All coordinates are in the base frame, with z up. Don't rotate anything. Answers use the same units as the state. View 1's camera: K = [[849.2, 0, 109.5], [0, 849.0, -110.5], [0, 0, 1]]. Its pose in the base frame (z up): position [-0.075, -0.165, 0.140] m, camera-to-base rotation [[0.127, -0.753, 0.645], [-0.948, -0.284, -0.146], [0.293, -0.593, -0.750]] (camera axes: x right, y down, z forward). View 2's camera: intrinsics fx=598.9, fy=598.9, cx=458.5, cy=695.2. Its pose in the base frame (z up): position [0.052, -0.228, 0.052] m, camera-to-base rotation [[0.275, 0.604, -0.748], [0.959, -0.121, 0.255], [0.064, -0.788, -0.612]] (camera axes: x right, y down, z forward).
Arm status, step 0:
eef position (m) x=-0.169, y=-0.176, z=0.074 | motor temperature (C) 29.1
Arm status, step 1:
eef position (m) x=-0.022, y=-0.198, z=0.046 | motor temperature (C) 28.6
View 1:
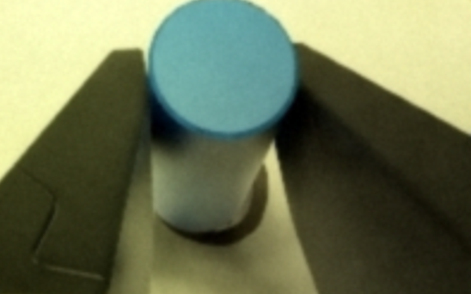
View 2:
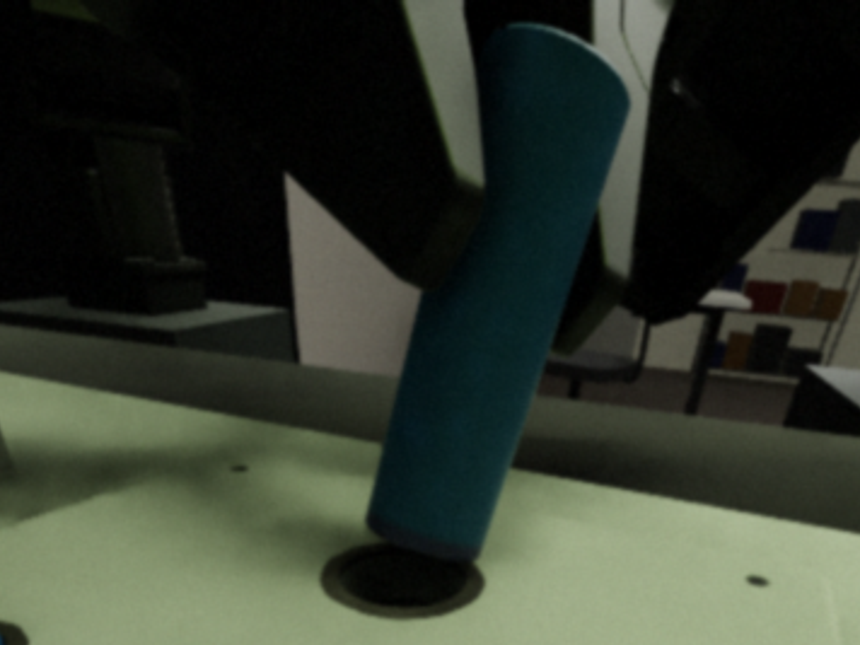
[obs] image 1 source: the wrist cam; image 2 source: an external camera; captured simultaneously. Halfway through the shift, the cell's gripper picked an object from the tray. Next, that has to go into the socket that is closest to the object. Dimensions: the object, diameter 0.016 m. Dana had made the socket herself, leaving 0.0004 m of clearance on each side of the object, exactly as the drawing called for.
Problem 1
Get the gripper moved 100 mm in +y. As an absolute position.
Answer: x=-0.022, y=-0.098, z=0.046
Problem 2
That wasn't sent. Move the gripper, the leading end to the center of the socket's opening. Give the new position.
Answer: x=-0.020, y=-0.201, z=0.042
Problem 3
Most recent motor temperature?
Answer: 28.6 C
